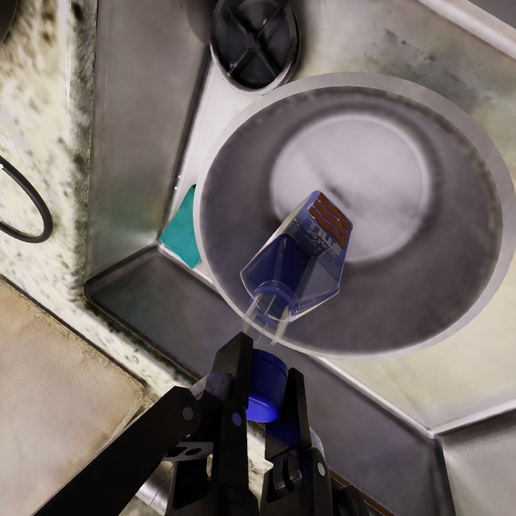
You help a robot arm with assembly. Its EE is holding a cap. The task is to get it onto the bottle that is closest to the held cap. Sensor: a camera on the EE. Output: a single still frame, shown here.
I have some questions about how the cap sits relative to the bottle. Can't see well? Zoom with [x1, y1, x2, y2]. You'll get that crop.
[170, 260, 320, 410]
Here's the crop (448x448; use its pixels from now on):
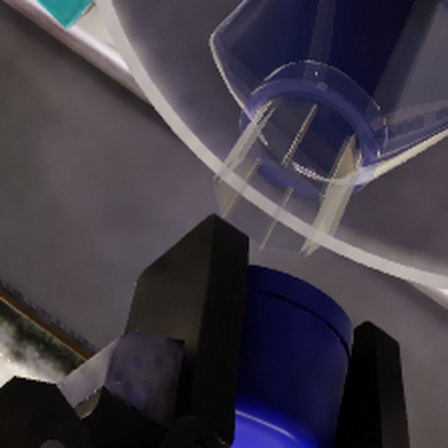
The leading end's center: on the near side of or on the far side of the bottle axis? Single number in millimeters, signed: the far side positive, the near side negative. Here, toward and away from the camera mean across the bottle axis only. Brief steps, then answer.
Leading end at (265, 314), bottle at (271, 207)
Gap along the axis ≈ 19.7 mm
Pushed straight on, it lands at (302, 235)
Its miss has a component of 9.7 px to the far side
Scale that way ≈ 3.39 px/mm
Offset = 9.7 / 3.39 = 2.9 mm
Answer: +2.9
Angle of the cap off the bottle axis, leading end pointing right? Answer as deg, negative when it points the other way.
-10
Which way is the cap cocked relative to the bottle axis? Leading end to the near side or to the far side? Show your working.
Leading end at (265, 314)
10 mm back along its center line: (250, 369)
If it were straight, that would be at (243, 362)
The difference has a component of 4.3 px to the far side
At about 3.36 px/mm, that's 4.3 / 3.36 = 1.3 mm
Its back end leans asin(1.3 / 10) = 7° that way, so its leading end points to the near side
Answer: Near side
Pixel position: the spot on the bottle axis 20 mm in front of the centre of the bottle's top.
(230, 285)
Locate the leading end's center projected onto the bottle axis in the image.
(231, 283)
